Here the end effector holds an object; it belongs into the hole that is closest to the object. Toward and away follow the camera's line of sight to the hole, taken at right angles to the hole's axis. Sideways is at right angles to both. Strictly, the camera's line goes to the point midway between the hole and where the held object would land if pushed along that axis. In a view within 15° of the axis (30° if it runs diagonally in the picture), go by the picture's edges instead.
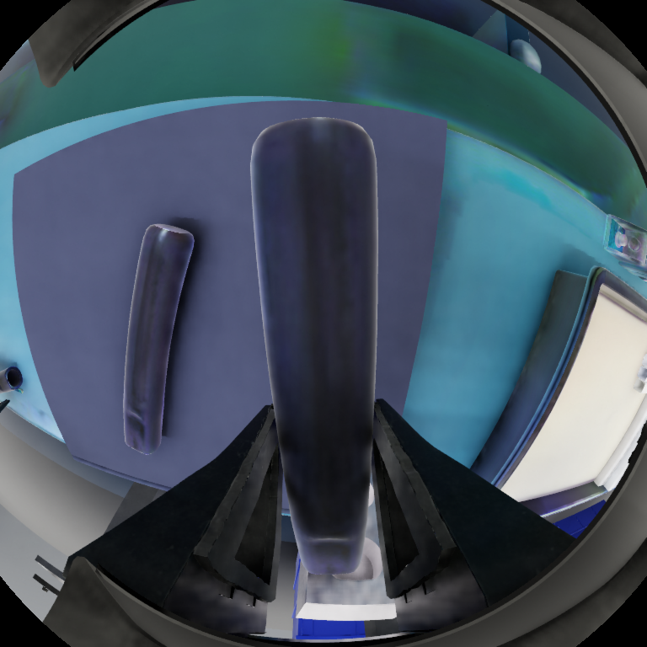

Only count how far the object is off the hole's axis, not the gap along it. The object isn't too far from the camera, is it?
No, it isn't.

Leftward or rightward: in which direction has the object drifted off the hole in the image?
Leftward

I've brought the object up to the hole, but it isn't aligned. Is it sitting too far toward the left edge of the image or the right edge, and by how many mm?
The left edge, 12.9 mm

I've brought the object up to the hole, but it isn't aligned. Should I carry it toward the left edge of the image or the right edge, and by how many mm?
The right edge, 12.9 mm

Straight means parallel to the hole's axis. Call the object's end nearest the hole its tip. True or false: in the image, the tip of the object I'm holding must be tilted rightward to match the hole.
False

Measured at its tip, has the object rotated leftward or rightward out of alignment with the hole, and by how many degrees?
Rightward, 12°
